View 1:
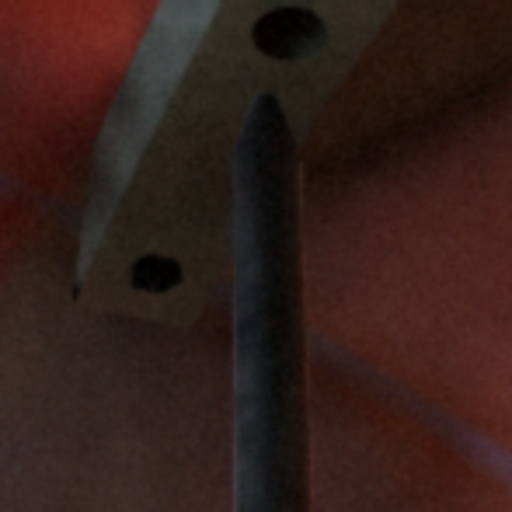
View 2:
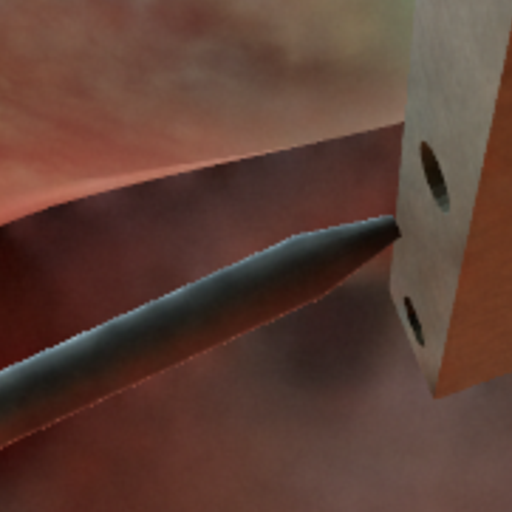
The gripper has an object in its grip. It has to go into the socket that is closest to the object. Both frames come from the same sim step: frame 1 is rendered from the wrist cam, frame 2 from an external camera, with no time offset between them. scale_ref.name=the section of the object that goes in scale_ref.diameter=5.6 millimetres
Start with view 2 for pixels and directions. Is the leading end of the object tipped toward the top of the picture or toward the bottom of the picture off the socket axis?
up

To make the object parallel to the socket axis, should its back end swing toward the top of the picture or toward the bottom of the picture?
up

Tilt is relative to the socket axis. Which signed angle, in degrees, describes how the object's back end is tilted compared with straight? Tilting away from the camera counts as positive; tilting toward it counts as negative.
+5°

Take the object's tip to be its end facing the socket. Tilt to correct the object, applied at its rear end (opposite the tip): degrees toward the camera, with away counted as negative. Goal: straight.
5°

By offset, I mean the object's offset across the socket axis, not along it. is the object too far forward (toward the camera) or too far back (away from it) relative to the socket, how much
too far back, 5.4 mm
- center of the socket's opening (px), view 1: (289, 34)
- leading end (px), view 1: (266, 100)
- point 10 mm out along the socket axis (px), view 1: (290, 89)
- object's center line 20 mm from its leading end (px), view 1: (265, 249)
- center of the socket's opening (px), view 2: (434, 177)
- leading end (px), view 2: (397, 225)
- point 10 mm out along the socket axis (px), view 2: (317, 216)
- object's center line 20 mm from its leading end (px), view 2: (175, 325)
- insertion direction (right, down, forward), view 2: [0.93, -0.30, 0.22]
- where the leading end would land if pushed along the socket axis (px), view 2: (432, 213)
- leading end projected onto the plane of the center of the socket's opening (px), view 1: (266, 83)

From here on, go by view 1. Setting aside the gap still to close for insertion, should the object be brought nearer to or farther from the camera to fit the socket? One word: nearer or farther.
nearer

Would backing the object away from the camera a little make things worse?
Yes
